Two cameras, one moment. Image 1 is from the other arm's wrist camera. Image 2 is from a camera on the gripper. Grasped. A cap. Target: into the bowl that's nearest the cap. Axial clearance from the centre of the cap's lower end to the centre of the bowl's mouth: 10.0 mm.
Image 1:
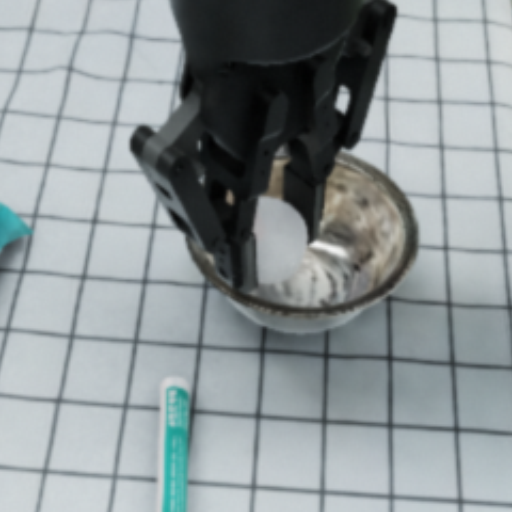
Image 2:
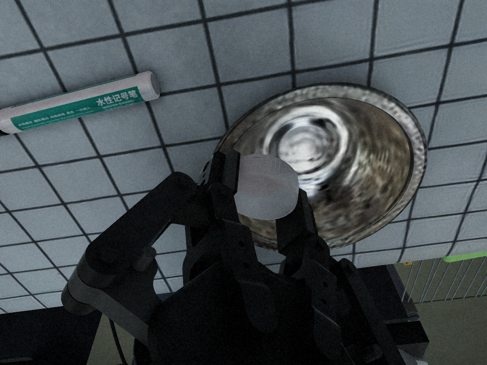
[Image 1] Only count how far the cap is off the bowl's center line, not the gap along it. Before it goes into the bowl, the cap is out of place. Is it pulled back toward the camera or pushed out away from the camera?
Pulled back
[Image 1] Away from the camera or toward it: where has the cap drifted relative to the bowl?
Toward it
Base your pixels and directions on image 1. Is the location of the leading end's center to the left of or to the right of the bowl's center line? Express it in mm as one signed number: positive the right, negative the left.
-20.0
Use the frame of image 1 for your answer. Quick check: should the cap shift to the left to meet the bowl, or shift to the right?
It should shift to the right.
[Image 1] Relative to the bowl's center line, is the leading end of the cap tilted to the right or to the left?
left
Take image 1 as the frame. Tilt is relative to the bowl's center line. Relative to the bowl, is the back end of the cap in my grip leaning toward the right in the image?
Yes
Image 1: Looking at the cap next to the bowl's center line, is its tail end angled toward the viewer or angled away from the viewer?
toward
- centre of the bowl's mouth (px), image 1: [303, 227]
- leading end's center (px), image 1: [265, 249]
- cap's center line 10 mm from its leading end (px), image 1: [268, 237]
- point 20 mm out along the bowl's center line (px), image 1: [306, 195]
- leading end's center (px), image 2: [262, 179]
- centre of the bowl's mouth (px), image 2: [313, 187]
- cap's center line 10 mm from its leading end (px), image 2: [260, 192]
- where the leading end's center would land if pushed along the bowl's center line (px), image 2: [261, 168]
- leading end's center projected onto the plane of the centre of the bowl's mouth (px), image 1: [264, 264]
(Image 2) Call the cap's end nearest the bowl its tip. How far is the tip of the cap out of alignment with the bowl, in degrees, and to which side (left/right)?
15 degrees, right
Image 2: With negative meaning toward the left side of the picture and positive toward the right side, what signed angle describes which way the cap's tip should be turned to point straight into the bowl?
-15°
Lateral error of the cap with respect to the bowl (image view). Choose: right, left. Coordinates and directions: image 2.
Left
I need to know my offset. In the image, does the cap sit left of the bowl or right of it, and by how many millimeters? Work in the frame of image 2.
Left of it, 28.3 mm
